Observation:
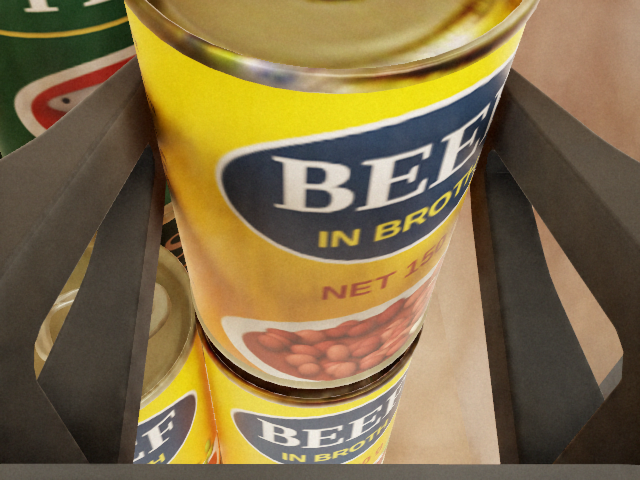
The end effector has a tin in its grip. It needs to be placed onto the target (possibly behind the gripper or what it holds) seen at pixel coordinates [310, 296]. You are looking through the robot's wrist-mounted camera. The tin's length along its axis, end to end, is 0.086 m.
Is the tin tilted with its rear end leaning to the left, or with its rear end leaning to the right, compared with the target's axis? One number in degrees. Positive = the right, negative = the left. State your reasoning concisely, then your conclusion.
Lower end at x=311, y=275
50 mm back along its center line: x=319, y=122
If it were straight, that would be at x=320, y=99
The difference has a component of 0.2 px to the right
At about 6.09 px/mm, that's 0.2 / 6.09 = 0.0 mm
Its rear end leans asin(0.0 / 50) = 0° that way
Final answer: 0

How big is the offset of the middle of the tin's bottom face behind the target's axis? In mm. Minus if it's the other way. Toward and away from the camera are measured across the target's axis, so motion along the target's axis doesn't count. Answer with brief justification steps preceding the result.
Lower end at x=311, y=275, target at x=310, y=296
Gap along the axis ≈ 8.3 mm
Pushed straight on, it lands at x=310, y=297
Its miss has a component of 0.8 px toward the viewer
Scale that way ≈ 3.6 px/mm
Offset = 0.8 / 3.6 = 0.2 mm
Final answer: -0.2

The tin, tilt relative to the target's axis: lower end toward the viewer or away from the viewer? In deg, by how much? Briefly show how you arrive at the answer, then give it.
Lower end at x=311, y=275
50 mm back along its center line: x=319, y=122
If it were straight, that would be at x=320, y=99
The difference has a component of 21.7 px toward the viewer
At about 4.05 px/mm, that's 21.7 / 4.05 = 5.4 mm
Its rear end leans asin(5.4 / 50) = 6° that way, so its lower end points away from the viewer
Final answer: Away, 6°
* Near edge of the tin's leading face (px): x=306, y=389
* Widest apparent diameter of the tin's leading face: 240 px
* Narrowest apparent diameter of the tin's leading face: 208 px
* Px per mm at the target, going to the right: 4.3
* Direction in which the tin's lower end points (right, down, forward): [-0.04, 0.54, 0.84]
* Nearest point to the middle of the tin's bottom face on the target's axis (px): x=311, y=275
